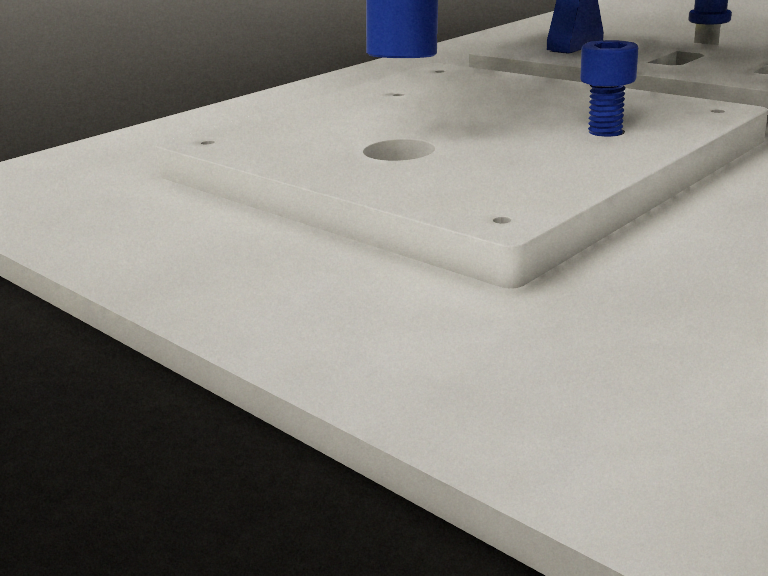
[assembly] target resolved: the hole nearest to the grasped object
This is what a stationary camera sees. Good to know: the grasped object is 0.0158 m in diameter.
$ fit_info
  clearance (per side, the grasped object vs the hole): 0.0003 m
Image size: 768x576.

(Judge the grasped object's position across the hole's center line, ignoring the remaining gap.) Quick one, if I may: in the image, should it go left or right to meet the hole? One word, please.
left
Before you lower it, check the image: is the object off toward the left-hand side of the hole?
No
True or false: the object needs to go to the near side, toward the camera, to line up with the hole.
True
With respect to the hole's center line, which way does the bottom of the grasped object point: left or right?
Left
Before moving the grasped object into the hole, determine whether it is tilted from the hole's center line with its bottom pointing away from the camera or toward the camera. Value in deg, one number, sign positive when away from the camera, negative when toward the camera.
-6
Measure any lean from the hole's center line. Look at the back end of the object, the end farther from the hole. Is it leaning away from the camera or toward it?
Away
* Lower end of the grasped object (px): (401, 55)
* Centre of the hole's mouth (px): (399, 149)
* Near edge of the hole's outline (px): (399, 160)
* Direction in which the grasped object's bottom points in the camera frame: [-0.01, 0.94, 0.34]
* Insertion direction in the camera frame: [0.05, 0.90, 0.43]
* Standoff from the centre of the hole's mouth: 21 mm
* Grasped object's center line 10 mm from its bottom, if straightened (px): (399, 9)
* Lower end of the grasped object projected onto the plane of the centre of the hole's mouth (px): (405, 146)
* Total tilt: 7 degrees
